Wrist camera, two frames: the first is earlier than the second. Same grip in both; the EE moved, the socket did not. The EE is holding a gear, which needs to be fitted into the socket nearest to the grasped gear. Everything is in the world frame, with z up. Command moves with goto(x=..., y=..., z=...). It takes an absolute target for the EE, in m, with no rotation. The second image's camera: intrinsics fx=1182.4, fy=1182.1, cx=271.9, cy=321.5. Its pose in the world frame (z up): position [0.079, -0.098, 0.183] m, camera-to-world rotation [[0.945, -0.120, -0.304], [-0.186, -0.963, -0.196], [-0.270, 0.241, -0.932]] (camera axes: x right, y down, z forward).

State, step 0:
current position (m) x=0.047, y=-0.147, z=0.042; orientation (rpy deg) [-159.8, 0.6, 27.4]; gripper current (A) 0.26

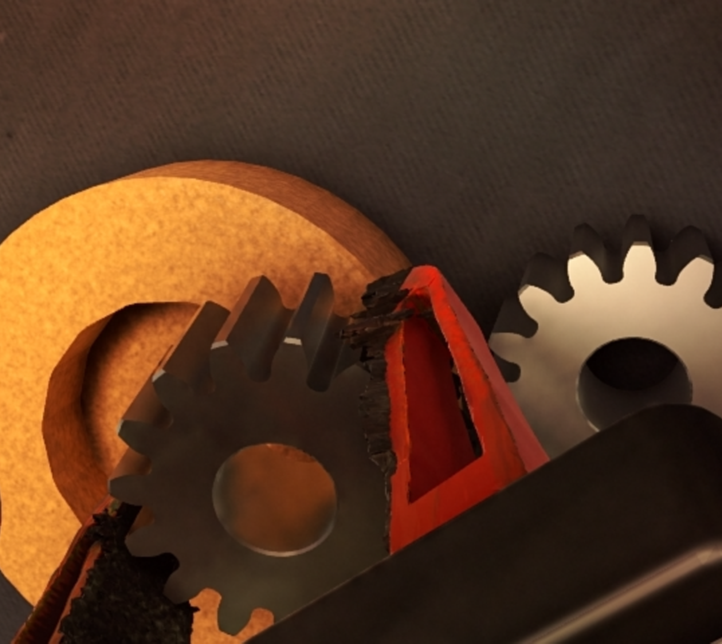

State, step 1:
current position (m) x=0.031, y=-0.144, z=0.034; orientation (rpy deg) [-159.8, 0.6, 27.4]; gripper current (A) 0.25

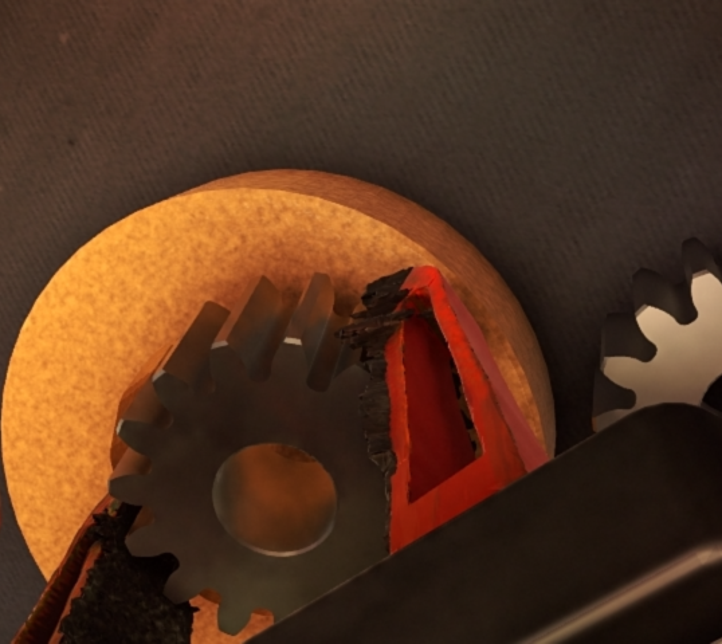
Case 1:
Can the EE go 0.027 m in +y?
goto(x=0.031, y=-0.117, z=0.034)

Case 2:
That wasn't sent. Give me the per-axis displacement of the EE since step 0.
x=-0.016, y=0.003, z=-0.008
